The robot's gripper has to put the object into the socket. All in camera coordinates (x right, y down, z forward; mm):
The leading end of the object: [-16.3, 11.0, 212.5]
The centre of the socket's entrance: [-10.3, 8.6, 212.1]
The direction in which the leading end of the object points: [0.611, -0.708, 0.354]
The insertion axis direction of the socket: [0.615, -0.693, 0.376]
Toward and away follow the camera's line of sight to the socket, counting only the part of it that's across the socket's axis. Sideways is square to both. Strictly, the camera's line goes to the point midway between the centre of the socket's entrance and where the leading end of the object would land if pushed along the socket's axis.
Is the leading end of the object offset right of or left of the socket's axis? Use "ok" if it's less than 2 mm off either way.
left
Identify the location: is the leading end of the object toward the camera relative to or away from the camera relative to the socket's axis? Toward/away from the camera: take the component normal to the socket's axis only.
away
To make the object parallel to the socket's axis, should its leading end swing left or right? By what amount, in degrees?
right, 1 deg
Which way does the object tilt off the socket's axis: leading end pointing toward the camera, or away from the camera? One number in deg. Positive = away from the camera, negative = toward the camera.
-1
